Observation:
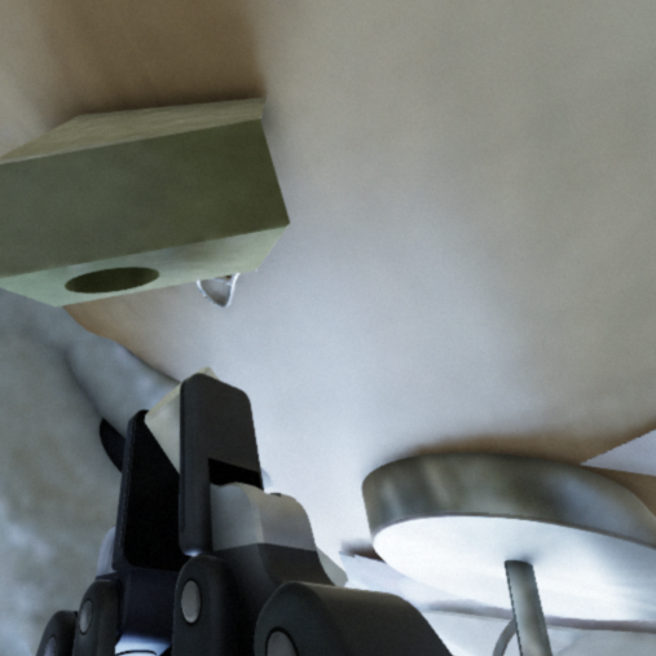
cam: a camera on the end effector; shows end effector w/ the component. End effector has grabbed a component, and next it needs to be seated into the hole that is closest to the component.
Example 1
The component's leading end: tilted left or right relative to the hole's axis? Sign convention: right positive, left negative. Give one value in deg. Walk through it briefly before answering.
Leading end at (176, 390)
10 mm back along its center line: (195, 418)
If it were straight, that would be at (181, 425)
The difference has a component of 14.6 px right
At about 3.24 px/mm, that's 14.6 / 3.24 = 4.5 mm
Its tail end leans asin(4.5 / 10) = 27° that way, so its leading end points left
=> -27
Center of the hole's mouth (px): (113, 281)
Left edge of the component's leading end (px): (142, 418)
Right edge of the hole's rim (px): (159, 274)
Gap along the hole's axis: 38.3 mm
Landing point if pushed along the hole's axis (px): (157, 274)
